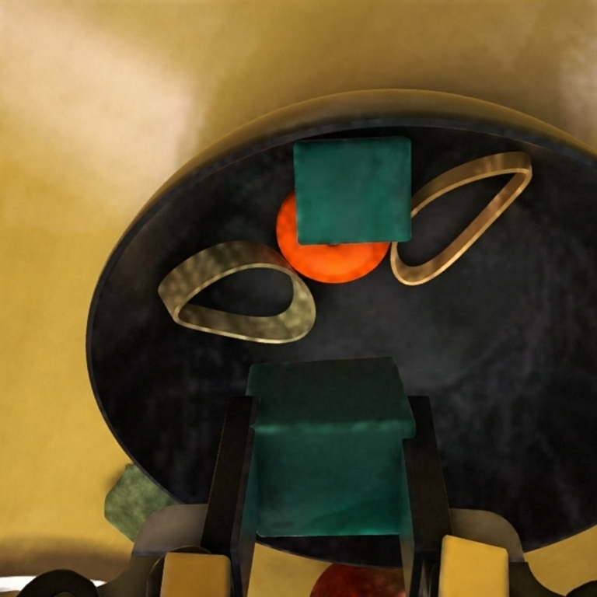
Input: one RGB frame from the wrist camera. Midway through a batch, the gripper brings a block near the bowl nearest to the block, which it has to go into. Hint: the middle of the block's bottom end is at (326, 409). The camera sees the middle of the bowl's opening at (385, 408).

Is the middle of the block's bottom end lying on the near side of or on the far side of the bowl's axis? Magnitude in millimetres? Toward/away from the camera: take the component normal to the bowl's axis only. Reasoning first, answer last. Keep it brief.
Leading end at (326, 409), bowl at (385, 408)
Gap along the axis ≈ 12.4 mm
Pushed straight in, it lands at (328, 374)
Its miss has a component of 32.2 px to the near side
Scale that way ≈ 2.52 px/mm
Offset = 32.2 / 2.52 = 12.8 mm
=> near side, 12.8 mm

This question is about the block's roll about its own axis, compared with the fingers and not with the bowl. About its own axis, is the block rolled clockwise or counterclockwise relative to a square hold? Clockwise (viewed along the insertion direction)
counterclockwise

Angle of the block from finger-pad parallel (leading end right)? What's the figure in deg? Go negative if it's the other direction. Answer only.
2

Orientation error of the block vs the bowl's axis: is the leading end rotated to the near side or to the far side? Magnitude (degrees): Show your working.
Leading end at (326, 409)
20 mm back along its center line: (321, 460)
If it were straight, that would be at (321, 474)
The difference has a component of 12.4 px to the near side
At about 2.72 px/mm, that's 12.4 / 2.72 = 4.6 mm
Its rear end leans asin(4.6 / 20) = 13° that way, so its leading end points to the far side
=> far side, 13°

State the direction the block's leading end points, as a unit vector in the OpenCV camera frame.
[0.09, -0.42, 0.90]
